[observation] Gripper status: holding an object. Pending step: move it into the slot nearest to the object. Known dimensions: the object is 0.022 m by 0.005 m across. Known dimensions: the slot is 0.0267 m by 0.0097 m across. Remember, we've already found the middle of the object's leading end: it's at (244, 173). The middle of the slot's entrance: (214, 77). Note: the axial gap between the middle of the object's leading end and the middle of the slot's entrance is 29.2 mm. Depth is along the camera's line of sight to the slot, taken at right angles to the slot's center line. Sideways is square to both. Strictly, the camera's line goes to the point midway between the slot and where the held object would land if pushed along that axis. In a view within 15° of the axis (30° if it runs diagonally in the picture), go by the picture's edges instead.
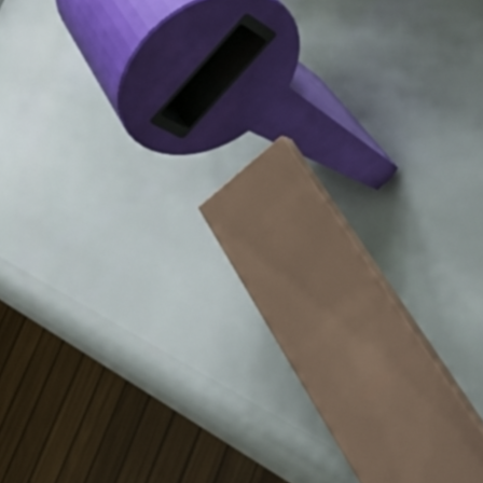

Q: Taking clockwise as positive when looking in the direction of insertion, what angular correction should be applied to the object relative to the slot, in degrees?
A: -2°
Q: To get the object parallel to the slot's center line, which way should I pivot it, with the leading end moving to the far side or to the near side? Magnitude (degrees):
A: Far side, 17 degrees
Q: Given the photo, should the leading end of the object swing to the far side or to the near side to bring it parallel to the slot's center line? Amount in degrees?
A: Far side, 17 degrees
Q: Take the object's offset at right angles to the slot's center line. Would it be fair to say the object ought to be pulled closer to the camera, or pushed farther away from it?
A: pushed
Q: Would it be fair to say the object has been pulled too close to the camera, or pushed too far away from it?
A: pulled
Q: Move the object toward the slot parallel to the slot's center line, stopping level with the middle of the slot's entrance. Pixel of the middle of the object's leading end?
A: (184, 85)
